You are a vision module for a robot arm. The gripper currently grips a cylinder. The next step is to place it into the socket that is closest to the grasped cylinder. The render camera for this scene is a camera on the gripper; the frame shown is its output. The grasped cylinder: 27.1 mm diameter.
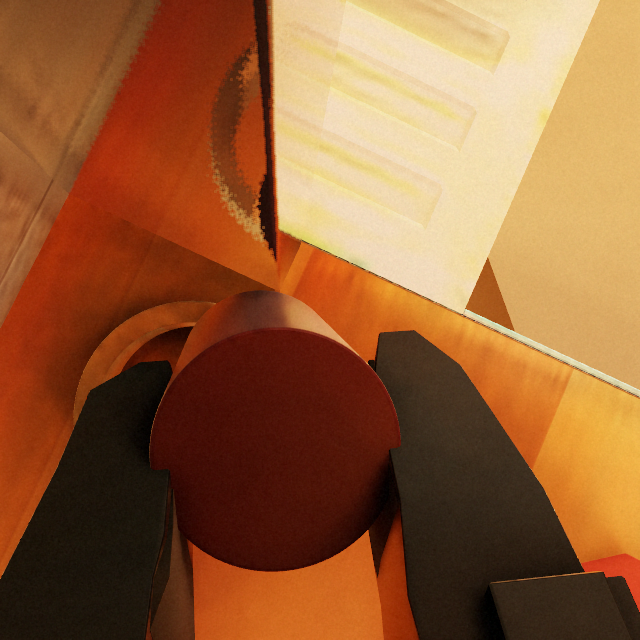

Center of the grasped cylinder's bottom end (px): [260, 368]
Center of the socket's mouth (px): [190, 415]
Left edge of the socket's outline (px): [94, 416]
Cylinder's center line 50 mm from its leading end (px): [277, 450]
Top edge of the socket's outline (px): [191, 321]
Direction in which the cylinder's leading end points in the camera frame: [-0.11, -0.12, 0.99]
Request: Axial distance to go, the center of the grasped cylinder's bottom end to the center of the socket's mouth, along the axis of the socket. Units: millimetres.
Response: Unclear from nearly end-on: roughly 0 to 12 mm. A look from the side would help.
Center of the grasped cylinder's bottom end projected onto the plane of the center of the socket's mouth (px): [260, 367]
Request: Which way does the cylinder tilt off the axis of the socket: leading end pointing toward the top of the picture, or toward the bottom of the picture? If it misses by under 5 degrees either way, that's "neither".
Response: Up
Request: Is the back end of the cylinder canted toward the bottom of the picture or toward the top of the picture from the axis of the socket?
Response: Down
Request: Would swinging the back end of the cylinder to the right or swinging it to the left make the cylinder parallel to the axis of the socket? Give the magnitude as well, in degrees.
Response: Left, 0.7 degrees
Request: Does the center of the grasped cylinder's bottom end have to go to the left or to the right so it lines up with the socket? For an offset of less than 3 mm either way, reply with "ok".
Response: Left
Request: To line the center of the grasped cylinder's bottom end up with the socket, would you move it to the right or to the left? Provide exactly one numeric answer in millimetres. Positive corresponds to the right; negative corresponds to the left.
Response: -12
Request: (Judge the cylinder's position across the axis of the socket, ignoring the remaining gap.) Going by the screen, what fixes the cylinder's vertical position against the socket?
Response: Bring it lower
